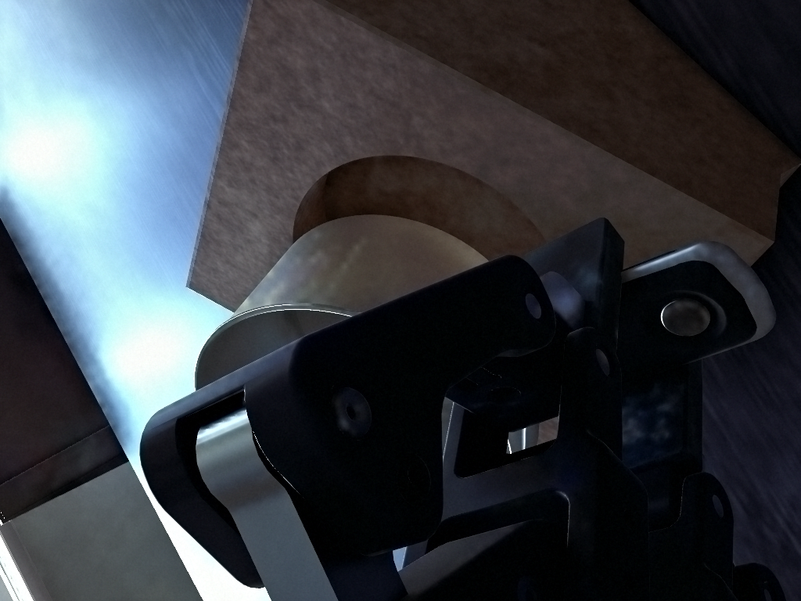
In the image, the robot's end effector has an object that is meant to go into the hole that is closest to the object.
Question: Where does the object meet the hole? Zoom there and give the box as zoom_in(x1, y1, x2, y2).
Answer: zoom_in(160, 20, 620, 480)
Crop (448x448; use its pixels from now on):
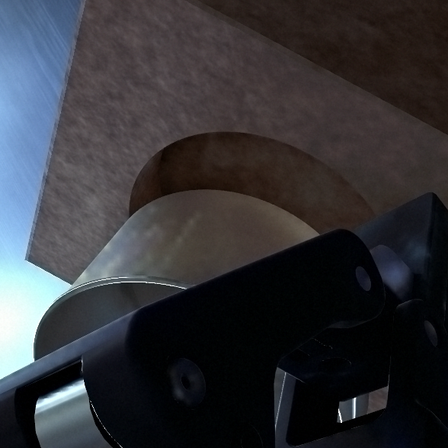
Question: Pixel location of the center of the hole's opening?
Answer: (255, 253)
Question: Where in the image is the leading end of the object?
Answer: (234, 294)
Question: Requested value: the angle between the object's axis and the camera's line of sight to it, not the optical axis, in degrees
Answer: 46°
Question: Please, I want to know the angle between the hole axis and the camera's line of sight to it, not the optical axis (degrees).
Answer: 45°
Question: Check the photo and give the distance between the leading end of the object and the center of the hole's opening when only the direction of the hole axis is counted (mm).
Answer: 7.9 mm
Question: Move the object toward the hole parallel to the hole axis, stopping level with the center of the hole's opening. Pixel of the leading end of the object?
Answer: (243, 277)
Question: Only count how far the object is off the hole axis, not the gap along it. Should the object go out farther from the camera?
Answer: No
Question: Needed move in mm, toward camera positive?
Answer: 12.0 mm
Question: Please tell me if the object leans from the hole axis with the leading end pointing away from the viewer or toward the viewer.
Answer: away
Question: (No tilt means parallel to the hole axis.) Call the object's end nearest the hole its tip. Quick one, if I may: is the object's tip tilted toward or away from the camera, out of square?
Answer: Away
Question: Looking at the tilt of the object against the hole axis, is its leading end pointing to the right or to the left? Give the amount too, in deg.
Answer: left, 3°
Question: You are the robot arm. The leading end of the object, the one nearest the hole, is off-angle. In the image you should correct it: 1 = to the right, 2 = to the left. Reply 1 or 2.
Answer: 1
